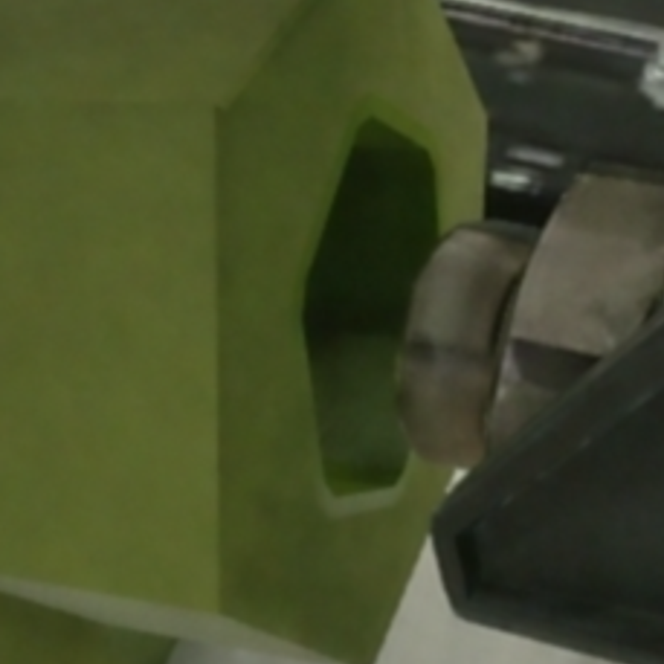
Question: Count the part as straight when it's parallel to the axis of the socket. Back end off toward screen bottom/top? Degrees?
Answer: Toward screen bottom, 7°
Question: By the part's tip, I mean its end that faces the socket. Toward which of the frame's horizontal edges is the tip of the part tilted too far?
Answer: Toward the top edge
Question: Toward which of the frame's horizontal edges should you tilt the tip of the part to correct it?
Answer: Toward the bottom edge
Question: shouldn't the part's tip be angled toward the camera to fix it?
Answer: yes
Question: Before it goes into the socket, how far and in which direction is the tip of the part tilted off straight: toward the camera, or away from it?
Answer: 5° away from the camera
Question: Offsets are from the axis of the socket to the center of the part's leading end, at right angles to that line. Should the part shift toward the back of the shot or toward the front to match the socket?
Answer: Toward the back
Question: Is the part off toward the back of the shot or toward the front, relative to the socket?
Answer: Toward the front
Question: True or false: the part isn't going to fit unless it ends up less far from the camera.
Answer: False
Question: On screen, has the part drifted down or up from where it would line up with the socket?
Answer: Down
